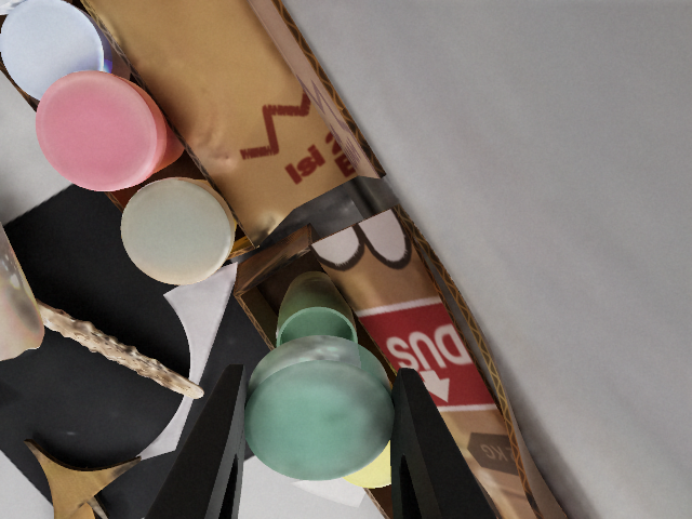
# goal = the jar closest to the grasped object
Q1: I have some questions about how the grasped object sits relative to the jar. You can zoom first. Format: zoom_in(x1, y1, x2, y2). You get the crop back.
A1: zoom_in(80, 159, 440, 519)
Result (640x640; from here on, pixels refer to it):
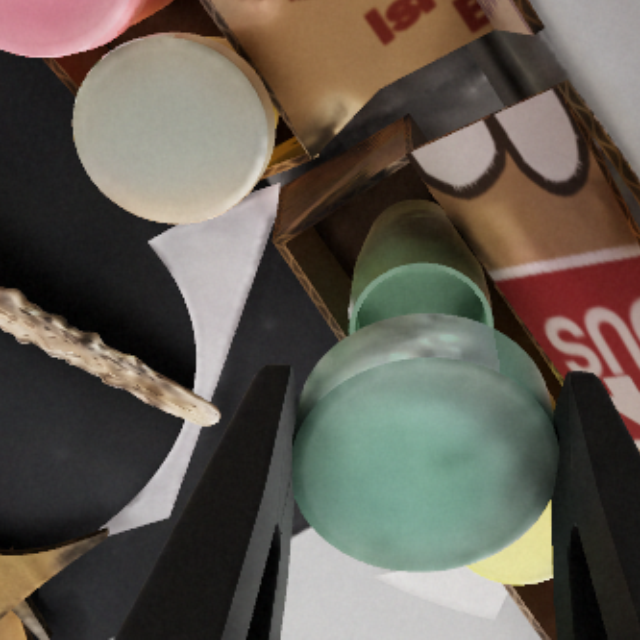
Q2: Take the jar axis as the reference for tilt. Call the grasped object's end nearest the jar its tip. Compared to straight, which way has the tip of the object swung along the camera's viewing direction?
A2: Toward the camera
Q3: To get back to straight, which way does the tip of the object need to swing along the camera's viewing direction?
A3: Away from the camera
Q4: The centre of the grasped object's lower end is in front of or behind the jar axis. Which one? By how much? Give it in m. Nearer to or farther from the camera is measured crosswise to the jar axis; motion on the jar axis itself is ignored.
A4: 0.008 m in front
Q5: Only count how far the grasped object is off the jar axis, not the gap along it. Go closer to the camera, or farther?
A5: Farther.
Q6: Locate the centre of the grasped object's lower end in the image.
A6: (425,421)
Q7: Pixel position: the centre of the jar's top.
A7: (421,331)
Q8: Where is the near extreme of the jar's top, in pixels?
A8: (417,262)
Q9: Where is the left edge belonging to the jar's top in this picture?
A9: (348,337)
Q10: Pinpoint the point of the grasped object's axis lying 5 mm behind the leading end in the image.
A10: (425,448)
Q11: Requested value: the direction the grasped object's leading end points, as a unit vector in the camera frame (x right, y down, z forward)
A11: [-0.07, -0.37, 0.93]
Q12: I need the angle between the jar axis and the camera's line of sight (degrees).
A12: 24
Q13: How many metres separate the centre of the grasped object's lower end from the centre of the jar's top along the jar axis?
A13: 0.044 m
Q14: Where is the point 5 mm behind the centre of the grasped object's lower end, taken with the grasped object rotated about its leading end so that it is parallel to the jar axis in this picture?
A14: (426,443)
